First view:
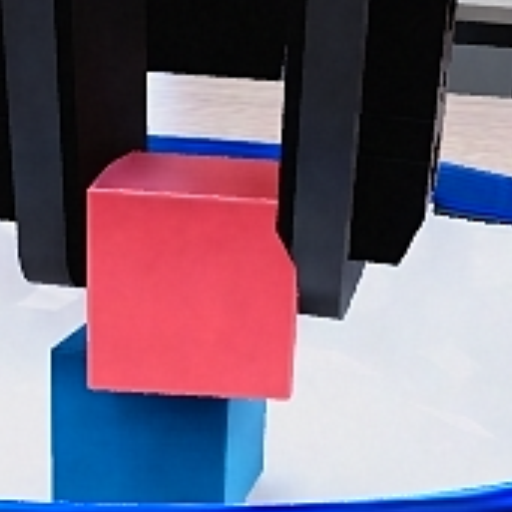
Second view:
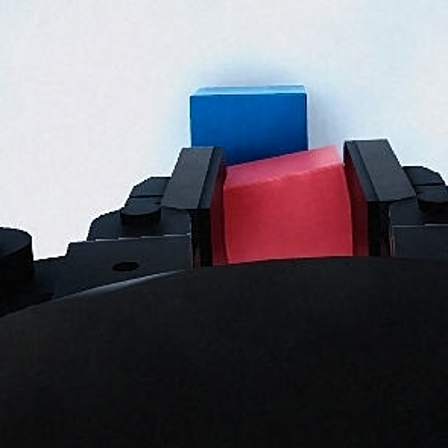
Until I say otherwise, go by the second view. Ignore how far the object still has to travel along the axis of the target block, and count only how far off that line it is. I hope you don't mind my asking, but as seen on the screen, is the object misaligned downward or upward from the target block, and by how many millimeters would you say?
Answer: Downward, 10.0 mm
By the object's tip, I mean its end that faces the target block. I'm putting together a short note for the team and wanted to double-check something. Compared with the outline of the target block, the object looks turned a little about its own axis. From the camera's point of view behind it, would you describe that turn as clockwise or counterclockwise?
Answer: Counterclockwise
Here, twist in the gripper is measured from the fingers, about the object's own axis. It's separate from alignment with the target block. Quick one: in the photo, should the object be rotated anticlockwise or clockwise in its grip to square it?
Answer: It should be rotated clockwise in its grip.
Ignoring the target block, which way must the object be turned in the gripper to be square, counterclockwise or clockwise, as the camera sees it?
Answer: It must be turned clockwise in the gripper.
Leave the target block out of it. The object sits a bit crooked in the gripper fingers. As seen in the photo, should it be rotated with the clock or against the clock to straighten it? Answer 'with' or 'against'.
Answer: with
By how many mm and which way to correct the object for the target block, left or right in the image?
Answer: 7.0 mm left
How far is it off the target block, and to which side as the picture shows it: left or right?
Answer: 7.0 mm to the right
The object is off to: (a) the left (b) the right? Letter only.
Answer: b
